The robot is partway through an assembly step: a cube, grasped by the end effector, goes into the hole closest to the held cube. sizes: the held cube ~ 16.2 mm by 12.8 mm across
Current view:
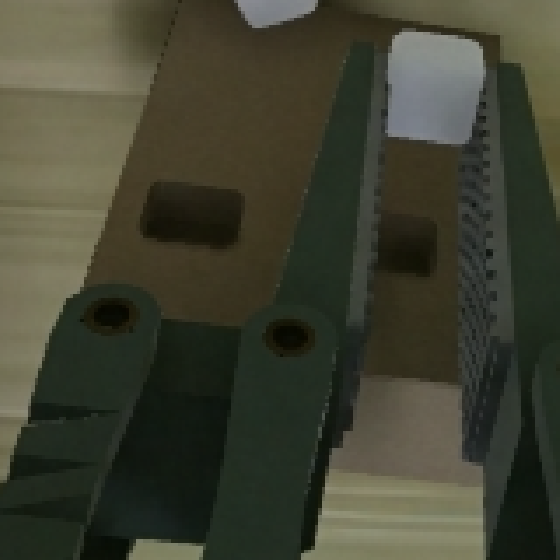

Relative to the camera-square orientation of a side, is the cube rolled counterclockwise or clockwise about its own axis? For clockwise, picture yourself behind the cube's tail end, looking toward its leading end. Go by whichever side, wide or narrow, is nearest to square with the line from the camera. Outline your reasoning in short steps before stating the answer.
Across its leading end, its midline runs from (380, 120) to (468, 132)
Square to the camera, that would run from (381, 117) to (468, 134)
So it's rolled about 5° counterclockwise
=> counterclockwise

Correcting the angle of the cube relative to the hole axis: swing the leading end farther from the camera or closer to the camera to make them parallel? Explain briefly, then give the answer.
If it were straight, the cube would be seen about 48° from end-on
It's seen about 57° from end-on
Its tail end leans 57 - 48 = 9° farther from the camera, so its leading end points closer to the camera
=> farther

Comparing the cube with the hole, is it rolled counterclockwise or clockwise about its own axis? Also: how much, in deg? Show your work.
Across its leading end, its midline runs from (380, 120) to (468, 132)
Matched to the hole, that would run from (380, 120) to (468, 131)
So it's rolled about 1° clockwise
=> 1° clockwise

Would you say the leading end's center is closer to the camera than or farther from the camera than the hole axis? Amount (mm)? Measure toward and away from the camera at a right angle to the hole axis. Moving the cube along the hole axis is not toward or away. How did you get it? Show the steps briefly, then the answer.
Leading end at (424, 126), hole at (391, 240)
Gap along the axis ≈ 22.5 mm
Pushed straight in, it lands at (403, 214)
Its miss has a component of 28.7 px farther from the camera
Scale that way ≈ 4.07 px/mm
Offset = 28.7 / 4.07 = 7.1 mm
=> 7.1 mm farther

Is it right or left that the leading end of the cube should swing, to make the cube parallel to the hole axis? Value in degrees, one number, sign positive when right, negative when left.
-3

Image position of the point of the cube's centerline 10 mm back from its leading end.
(434, 77)

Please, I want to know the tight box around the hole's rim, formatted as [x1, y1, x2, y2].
[340, 205, 439, 277]

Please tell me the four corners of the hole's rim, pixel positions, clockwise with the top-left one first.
(347, 205), (439, 218), (437, 277), (340, 264)

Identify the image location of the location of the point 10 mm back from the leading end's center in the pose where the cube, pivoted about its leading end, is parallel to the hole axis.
(435, 83)
